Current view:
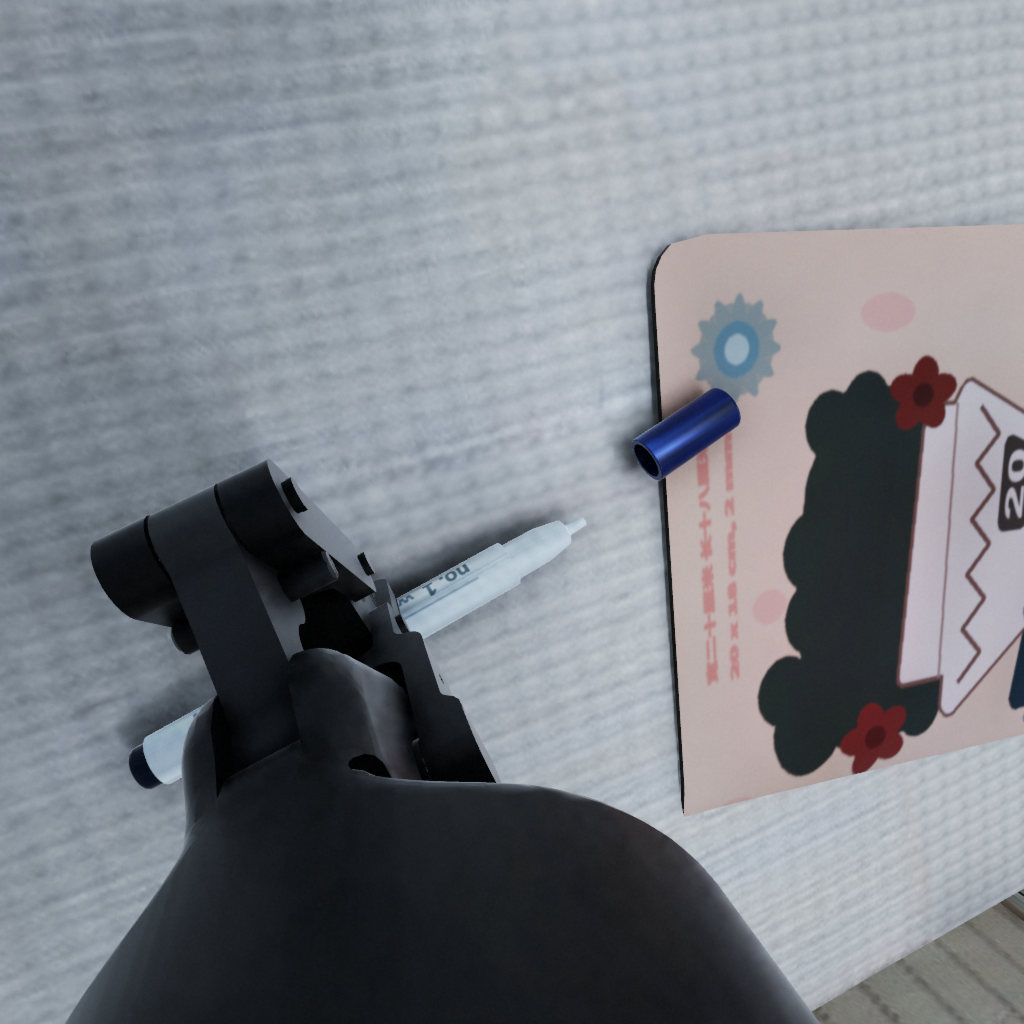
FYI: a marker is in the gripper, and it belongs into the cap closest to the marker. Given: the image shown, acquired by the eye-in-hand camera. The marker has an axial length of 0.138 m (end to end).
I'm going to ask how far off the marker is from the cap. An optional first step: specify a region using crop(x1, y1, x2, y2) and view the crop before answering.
crop(480, 390, 730, 640)
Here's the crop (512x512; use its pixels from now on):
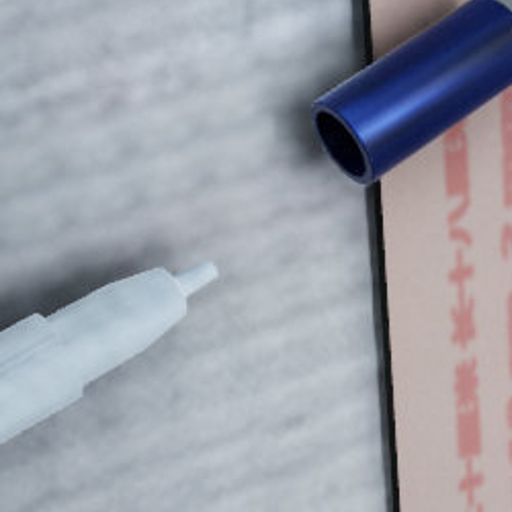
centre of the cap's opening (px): (340, 144)
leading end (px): (212, 268)
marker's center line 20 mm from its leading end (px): (97, 333)
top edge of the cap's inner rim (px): (318, 112)
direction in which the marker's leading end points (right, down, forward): [0.86, -0.47, 0.21]
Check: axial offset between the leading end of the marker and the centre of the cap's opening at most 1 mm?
no
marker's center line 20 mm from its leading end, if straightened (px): (101, 344)
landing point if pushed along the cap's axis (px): (352, 172)
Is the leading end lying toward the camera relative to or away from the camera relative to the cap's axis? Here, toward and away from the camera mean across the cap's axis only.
away
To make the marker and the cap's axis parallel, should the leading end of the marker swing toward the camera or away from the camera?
toward
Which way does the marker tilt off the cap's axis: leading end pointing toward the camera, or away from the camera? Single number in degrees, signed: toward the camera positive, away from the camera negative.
-4
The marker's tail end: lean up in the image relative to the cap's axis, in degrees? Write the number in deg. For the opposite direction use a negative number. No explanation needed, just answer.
+5
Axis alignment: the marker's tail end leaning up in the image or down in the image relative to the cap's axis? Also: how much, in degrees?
5° up
